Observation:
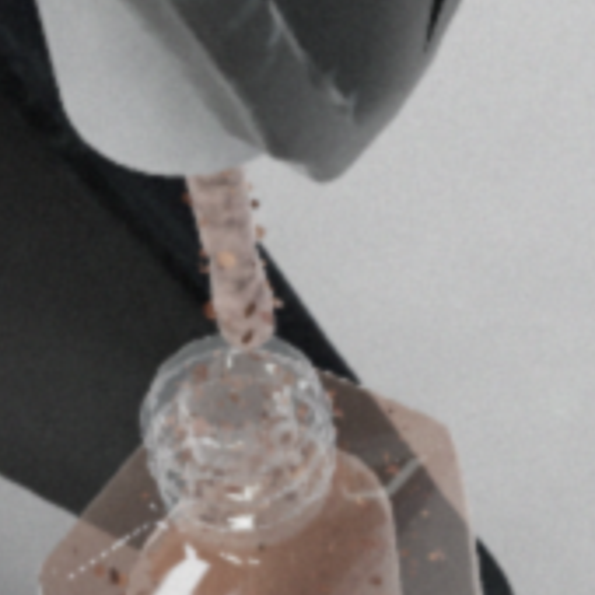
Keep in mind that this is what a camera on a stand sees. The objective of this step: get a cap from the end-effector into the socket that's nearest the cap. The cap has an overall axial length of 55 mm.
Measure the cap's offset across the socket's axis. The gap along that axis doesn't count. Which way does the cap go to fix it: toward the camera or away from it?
Away from the camera, 5 mm.
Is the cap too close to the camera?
Yes.
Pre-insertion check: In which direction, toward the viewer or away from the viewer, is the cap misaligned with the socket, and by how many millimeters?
Toward the viewer, 5 mm
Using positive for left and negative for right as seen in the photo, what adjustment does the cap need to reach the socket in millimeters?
+2 mm
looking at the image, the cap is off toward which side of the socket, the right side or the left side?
the right side
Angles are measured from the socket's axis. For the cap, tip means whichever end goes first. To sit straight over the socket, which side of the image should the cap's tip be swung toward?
Left
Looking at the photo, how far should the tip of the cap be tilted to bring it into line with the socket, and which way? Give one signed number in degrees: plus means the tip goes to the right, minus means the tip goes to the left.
-2°
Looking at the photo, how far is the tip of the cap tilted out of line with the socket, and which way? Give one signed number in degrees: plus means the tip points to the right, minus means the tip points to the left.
2°
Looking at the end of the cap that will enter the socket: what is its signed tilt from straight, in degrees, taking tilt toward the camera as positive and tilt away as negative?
-8°
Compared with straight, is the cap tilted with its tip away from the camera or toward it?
It's tilted with its tip away from the camera.
